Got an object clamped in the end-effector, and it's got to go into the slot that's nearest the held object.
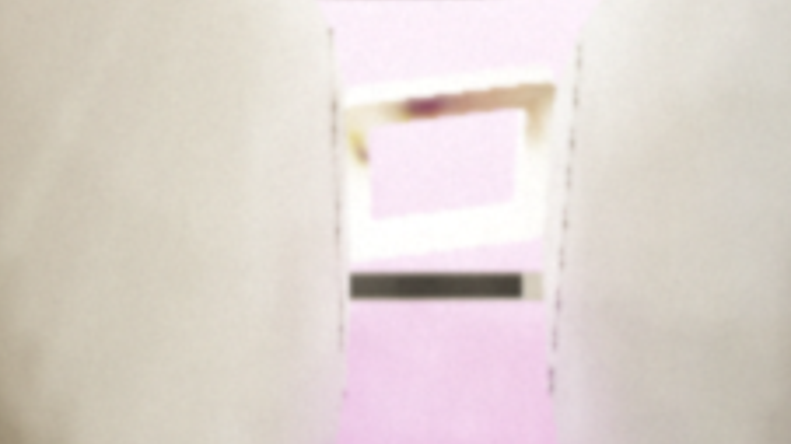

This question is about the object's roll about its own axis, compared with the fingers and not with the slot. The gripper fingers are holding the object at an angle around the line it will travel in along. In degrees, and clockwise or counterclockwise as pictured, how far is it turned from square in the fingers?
13 degrees, counterclockwise

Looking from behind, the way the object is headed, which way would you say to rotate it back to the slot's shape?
Clockwise.

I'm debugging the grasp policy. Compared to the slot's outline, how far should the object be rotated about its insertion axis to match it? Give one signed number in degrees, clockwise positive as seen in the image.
11°

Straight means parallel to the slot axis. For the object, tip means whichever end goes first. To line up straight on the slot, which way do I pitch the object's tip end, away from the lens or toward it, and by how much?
Toward the lens, 12°

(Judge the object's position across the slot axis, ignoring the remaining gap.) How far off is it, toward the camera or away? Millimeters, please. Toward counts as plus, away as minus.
+5.6 mm

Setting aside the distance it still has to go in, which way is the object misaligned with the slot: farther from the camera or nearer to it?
Nearer

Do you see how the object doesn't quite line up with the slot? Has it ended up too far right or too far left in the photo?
It's ended up too far right.
